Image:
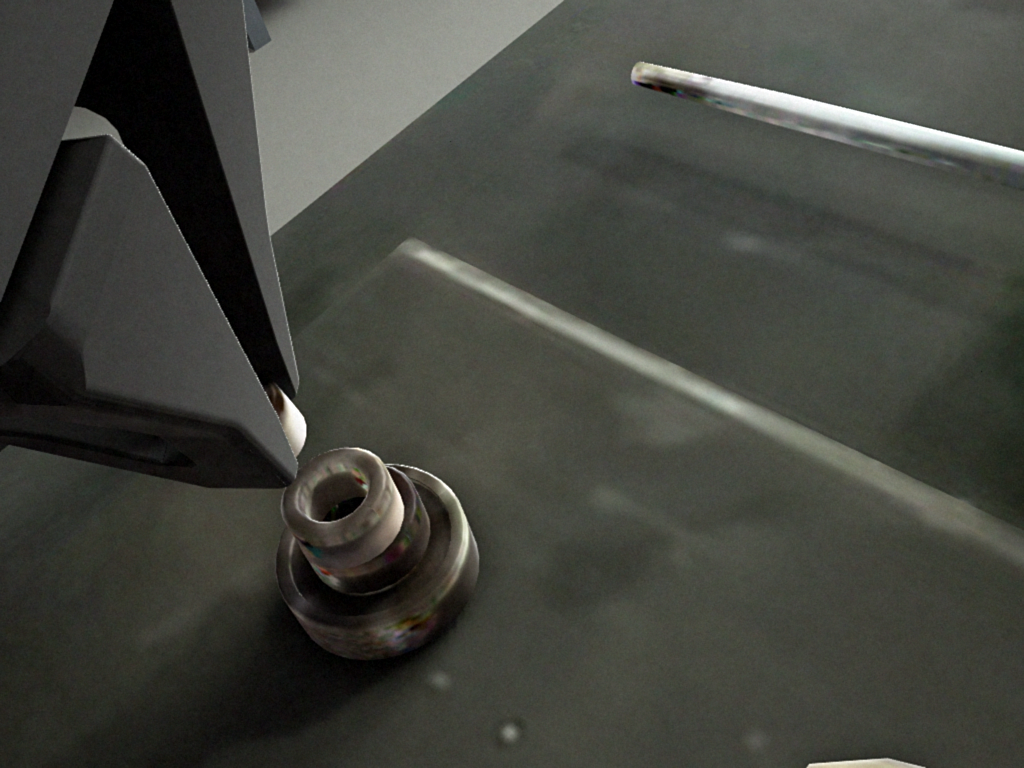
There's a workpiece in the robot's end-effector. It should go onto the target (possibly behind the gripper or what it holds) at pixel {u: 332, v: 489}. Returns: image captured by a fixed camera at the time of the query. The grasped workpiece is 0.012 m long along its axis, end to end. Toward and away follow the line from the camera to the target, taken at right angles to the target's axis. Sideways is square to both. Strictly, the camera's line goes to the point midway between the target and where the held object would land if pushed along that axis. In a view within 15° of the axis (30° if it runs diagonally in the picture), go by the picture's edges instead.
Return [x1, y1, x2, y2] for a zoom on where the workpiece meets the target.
[80, 260, 460, 640]
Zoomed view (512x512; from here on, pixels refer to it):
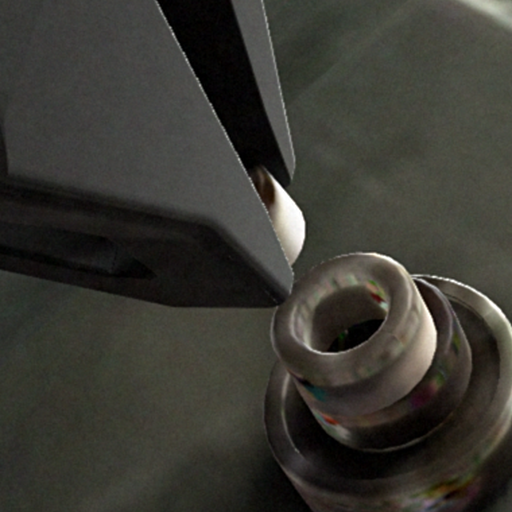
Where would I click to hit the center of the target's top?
[340, 309]
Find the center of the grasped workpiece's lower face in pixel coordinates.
[256, 243]
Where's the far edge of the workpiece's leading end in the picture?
[233, 205]
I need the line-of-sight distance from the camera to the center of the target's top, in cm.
16.4 cm
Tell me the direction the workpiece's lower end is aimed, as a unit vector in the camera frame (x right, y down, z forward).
[0.22, 0.45, 0.87]
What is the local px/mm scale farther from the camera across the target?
7.2
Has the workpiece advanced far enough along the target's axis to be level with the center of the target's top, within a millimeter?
No
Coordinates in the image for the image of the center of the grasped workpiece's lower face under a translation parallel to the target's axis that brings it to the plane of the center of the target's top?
[275, 273]
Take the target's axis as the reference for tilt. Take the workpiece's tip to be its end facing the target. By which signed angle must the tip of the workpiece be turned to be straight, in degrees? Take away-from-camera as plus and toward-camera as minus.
-11°
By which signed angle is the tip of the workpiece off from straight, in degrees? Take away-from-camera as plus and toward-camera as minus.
+11°
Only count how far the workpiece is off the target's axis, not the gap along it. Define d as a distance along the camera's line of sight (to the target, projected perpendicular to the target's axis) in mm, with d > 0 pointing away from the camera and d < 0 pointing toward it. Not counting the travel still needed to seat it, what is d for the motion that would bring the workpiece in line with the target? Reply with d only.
-9.1
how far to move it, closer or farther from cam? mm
closer, 9.1 mm
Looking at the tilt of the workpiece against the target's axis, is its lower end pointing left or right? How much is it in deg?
Right, 8°
